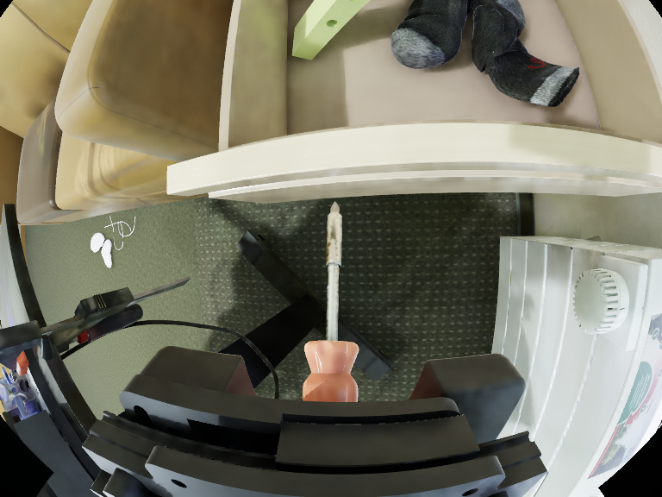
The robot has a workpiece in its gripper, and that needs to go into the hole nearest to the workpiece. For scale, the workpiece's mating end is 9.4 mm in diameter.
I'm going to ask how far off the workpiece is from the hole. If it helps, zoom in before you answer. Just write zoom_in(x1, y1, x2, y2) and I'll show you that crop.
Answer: zoom_in(220, 0, 540, 320)
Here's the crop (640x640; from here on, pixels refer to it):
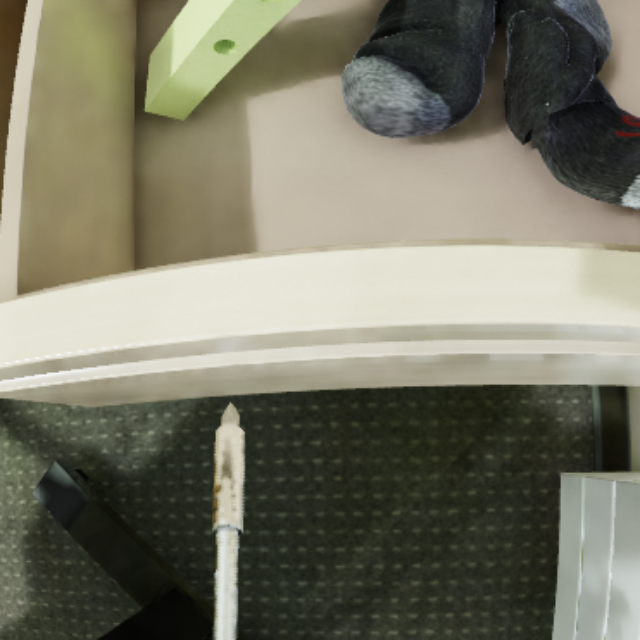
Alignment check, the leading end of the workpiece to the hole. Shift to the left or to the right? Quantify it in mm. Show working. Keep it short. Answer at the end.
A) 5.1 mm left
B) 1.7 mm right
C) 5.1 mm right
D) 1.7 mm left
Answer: Leading end at (230, 403), hole at (225, 47)
Gap along the axis ≈ 149.9 mm
Pushed straight in, it lands at (238, 46)
Its miss has a component of 12.6 px to the right
Scale that way ≈ 2.49 px/mm
Offset = 12.6 / 2.49 = 5.1 mm
Answer: A
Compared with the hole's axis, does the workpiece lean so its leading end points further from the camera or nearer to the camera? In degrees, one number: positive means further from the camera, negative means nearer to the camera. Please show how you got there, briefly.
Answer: If it were straight, the workpiece would be seen about 86° from end-on
It's seen about 56° from end-on
Its rear end leans 86 - 56 = 30° nearer to the camera, so its leading end points further from the camera
Answer: 30
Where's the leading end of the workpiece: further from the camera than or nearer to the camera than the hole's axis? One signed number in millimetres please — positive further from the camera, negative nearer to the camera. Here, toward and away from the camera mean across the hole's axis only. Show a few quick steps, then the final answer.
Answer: Leading end at (230, 403), hole at (225, 47)
Gap along the axis ≈ 149.9 mm
Pushed straight in, it lands at (238, 46)
Its miss has a component of 0.6 px nearer to the camera
Scale that way ≈ 1.46 px/mm
Offset = 0.6 / 1.46 = 0.4 mm
Answer: -0.4
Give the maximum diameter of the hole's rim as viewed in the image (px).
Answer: 25 px
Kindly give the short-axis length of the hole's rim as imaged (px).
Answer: 15 px
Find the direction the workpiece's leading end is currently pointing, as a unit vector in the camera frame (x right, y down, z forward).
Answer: [0.03, -0.91, 0.41]
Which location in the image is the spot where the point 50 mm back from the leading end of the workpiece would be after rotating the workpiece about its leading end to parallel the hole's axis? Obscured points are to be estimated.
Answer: (227, 549)
